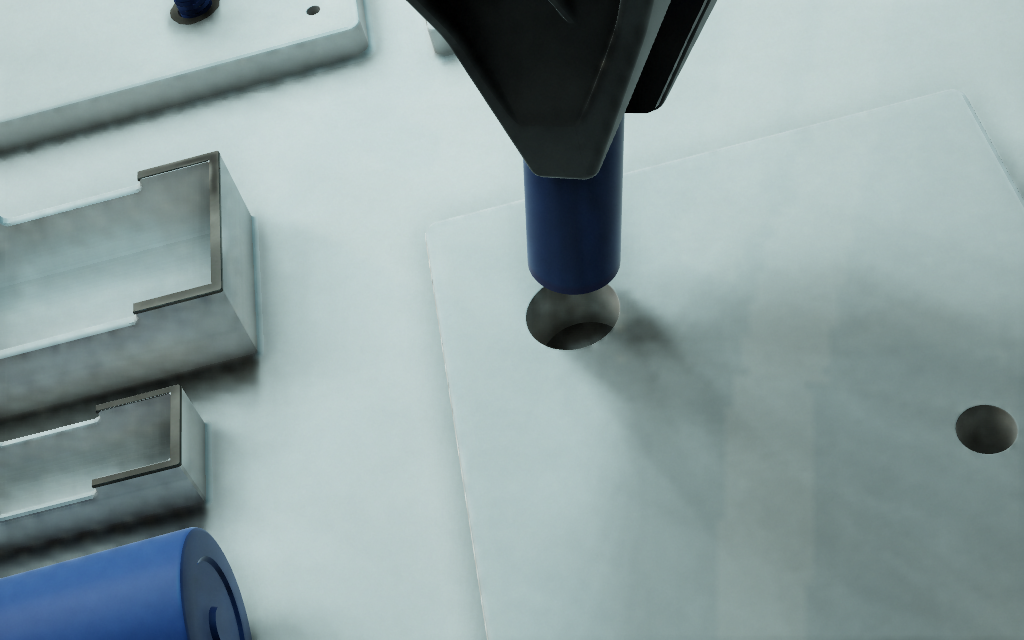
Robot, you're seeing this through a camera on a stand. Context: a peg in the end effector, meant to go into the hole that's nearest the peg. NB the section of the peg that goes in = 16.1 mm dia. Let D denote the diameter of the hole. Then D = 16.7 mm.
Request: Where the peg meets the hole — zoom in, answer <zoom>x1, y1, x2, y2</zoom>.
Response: <zoom>460, 160, 720, 420</zoom>
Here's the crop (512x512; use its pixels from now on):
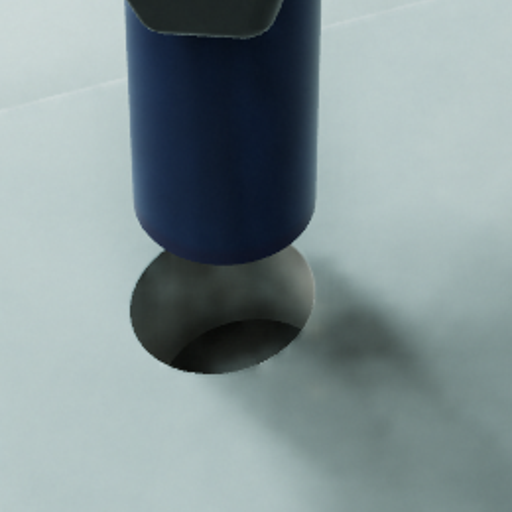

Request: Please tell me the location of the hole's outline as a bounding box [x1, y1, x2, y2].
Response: [130, 227, 314, 372]

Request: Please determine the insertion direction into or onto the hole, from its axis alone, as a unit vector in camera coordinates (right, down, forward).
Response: [0.20, 0.62, 0.76]

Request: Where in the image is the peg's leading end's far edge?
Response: [206, 135]

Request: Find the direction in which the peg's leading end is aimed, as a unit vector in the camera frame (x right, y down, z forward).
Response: [0.04, 0.65, 0.76]

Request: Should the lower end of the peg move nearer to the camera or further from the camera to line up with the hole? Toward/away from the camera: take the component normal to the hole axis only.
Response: nearer

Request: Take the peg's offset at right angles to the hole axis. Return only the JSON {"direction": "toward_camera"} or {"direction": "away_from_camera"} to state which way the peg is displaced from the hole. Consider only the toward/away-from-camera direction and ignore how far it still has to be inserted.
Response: {"direction": "away_from_camera"}

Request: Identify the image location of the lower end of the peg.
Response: [224, 200]

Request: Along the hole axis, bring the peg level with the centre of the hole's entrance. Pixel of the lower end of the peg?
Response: [245, 279]

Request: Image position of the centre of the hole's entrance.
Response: [221, 298]

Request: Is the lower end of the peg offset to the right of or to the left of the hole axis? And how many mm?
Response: right, 2.5 mm

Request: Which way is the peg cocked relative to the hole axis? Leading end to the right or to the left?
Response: left

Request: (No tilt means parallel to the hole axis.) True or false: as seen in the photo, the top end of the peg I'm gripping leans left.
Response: False

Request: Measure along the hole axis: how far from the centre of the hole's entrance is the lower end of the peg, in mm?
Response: 11.1 mm
